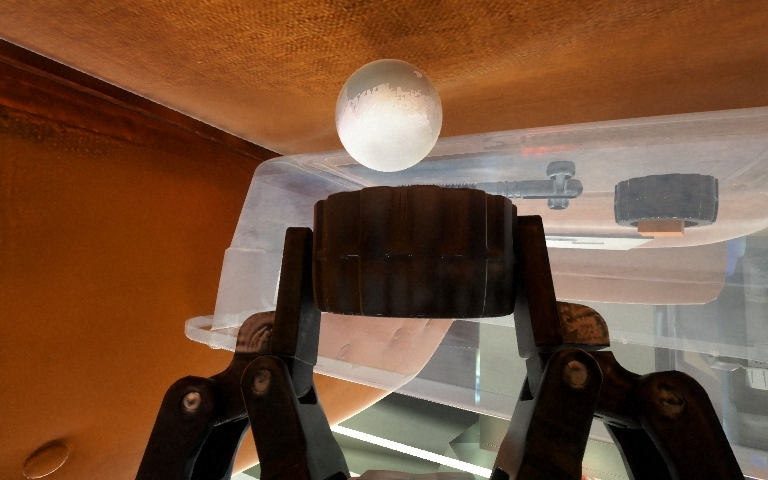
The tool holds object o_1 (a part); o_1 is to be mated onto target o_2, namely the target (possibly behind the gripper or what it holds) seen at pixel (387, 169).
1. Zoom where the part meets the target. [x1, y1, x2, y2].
[280, 50, 550, 320]
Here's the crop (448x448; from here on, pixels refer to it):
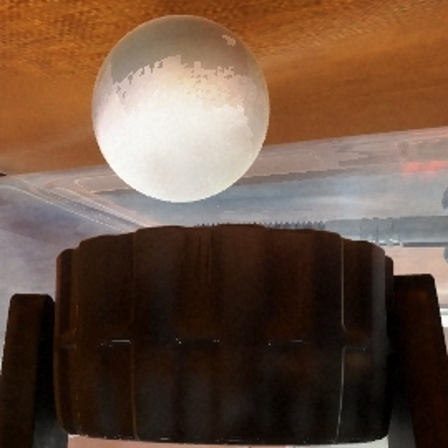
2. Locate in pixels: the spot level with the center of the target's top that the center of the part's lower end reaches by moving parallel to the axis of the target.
[222, 185]
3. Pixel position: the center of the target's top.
[178, 197]
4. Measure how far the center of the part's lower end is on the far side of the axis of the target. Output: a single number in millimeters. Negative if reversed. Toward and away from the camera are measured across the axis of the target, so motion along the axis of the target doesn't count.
-9.0
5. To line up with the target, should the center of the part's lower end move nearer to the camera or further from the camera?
Further
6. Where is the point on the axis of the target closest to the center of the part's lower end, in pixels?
[176, 271]
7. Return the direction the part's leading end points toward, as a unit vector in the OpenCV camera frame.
[0.02, -0.99, 0.13]
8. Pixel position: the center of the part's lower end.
[221, 264]
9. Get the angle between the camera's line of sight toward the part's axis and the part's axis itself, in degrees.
78
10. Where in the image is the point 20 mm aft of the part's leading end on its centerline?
[220, 371]
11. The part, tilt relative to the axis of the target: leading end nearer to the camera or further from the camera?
Further
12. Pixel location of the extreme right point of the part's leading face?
[385, 266]
